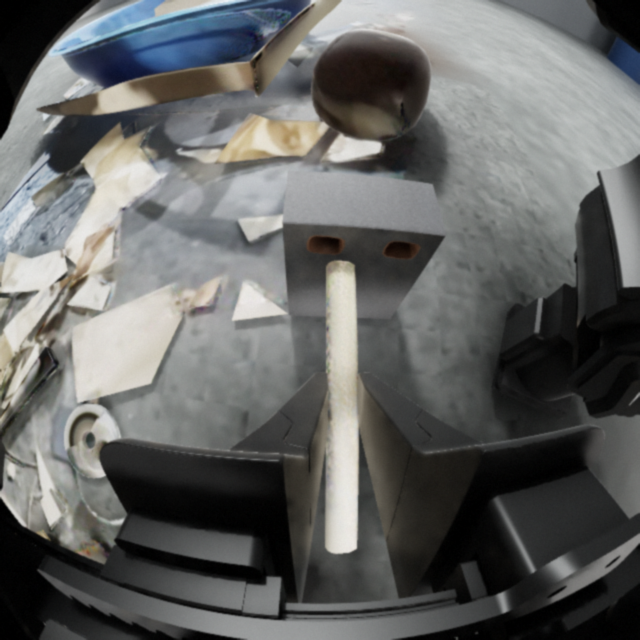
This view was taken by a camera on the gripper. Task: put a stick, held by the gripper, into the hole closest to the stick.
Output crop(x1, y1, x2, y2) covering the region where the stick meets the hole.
crop(260, 200, 430, 370)
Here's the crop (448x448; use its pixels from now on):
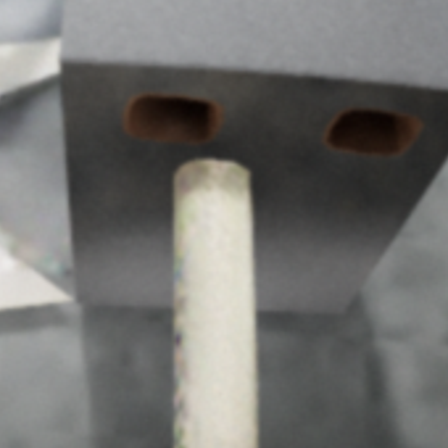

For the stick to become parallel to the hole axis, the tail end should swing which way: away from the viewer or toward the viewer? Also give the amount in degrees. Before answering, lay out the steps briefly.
If it were straight, the stick would be seen about 58° from end-on
It's seen about 64° from end-on
Its tail end leans 64 - 58 = 6° away from the viewer, so its leading end points toward the viewer
Final answer: toward, 6°

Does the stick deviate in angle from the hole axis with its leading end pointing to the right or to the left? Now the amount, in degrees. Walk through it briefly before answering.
Leading end at (211, 169)
30 mm back along its center line: (214, 363)
If it were straight, that would be at (213, 357)
The difference has a component of 1.3 px to the right
At about 7.22 px/mm, that's 1.3 / 7.22 = 0.2 mm
Its tail end leans asin(0.2 / 30) = 0° that way
Final answer: 0°

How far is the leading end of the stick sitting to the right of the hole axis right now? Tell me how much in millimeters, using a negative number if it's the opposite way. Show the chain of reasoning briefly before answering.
Leading end at (211, 169), hole at (172, 119)
Gap along the axis ≈ 8.1 mm
Pushed straight in, it lands at (210, 126)
Its miss has a component of 37.4 px to the right
Scale that way ≈ 6.43 px/mm
Offset = 37.4 / 6.43 = 5.8 mm
Final answer: 5.8

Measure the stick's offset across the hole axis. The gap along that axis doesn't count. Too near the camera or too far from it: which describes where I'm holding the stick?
Too far from it.

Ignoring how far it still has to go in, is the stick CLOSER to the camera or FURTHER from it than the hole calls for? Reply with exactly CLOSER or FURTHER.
FURTHER

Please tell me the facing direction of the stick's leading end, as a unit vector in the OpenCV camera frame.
[0.00, -0.96, 0.28]

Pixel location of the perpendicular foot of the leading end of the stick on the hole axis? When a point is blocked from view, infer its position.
(172, 163)
